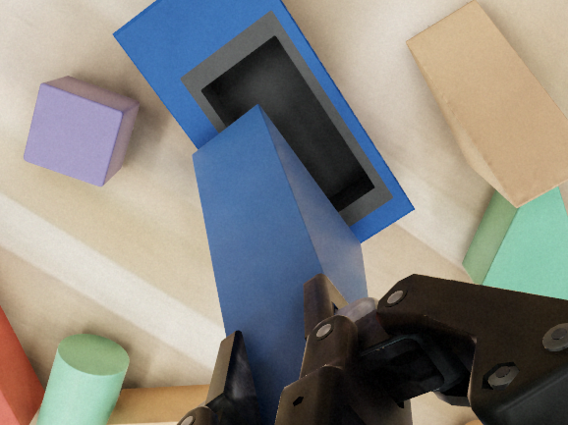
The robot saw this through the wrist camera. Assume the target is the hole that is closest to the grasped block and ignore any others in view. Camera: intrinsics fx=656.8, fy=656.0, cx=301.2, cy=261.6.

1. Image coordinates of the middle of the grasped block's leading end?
[278, 200]
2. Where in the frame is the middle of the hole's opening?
[290, 140]
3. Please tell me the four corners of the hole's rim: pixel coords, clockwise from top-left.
[199, 89], [275, 34], [376, 188], [303, 235]
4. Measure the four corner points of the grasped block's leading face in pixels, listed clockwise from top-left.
[191, 154], [258, 103], [361, 244], [295, 288]
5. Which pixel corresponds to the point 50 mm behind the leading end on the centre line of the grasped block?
[269, 232]
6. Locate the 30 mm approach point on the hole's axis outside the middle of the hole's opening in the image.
[290, 154]
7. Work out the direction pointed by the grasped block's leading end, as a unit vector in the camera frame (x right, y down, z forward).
[0.03, -0.32, 0.95]
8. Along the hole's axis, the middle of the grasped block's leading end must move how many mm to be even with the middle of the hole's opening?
Unclear when looking along the axis: probably 0 to 11 mm. A side view would help.
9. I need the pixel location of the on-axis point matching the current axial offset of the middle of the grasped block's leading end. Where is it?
[290, 143]
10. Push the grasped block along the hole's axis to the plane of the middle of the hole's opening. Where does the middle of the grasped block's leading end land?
[278, 196]
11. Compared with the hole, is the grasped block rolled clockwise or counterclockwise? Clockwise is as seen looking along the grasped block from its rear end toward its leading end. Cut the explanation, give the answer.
counterclockwise
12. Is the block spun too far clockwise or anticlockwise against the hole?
anticlockwise
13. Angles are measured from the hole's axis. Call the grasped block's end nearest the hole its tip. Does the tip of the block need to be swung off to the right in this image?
No.
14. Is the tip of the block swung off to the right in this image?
Yes.
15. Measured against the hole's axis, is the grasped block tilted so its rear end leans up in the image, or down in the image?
up
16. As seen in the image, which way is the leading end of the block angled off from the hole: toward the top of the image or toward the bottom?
bottom
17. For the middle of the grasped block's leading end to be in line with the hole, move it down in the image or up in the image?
up
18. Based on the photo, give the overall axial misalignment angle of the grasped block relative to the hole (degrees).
3 deg
